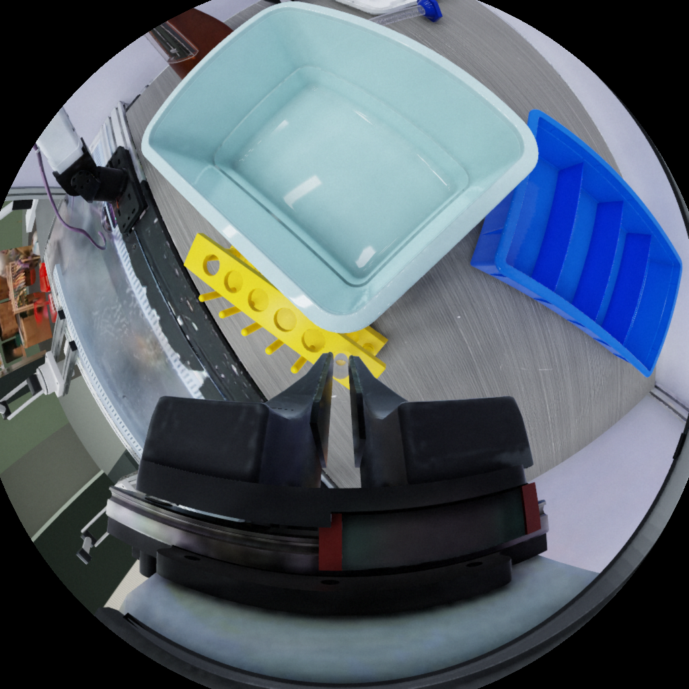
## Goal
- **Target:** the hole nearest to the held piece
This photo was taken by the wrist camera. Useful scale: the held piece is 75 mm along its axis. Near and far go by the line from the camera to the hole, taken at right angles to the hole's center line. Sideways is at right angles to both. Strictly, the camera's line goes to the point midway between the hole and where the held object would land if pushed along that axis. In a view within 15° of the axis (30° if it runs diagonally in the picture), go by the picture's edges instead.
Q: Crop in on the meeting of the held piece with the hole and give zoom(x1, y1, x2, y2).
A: zoom(280, 320, 380, 420)
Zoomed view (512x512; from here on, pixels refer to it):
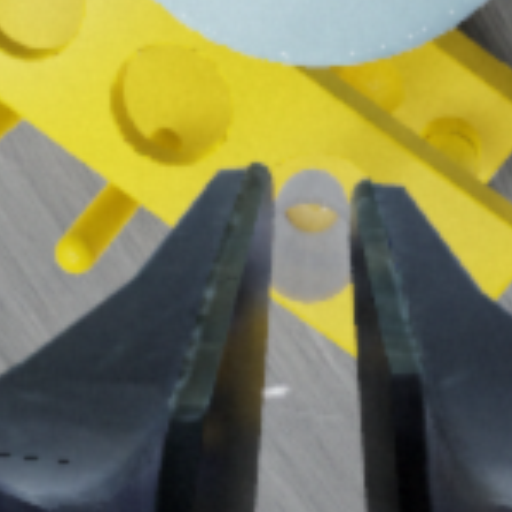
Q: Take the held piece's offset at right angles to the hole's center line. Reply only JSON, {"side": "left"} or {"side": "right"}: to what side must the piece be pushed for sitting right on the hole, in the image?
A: {"side": "right"}
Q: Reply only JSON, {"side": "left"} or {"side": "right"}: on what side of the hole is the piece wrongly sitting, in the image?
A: {"side": "left"}
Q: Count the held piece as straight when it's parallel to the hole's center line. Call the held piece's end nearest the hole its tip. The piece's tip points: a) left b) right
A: a
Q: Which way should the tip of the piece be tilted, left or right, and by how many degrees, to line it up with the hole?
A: Right, 1.6 degrees
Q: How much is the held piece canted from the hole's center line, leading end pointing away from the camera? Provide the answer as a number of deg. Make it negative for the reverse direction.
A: 19.2
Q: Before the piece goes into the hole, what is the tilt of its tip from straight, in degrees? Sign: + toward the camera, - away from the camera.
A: -19.2°
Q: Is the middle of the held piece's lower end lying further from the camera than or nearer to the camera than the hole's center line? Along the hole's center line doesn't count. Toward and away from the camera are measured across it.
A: Nearer
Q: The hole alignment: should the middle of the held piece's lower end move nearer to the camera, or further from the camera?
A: Further
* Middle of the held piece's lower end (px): [312, 201]
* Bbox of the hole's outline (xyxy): [258, 153, 380, 269]
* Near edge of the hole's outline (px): [342, 159]
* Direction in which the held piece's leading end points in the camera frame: [-0.01, -0.02, 1.00]
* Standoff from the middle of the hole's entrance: 5 mm
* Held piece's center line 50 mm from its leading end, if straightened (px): [253, 334]
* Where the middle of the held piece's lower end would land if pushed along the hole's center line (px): [317, 189]
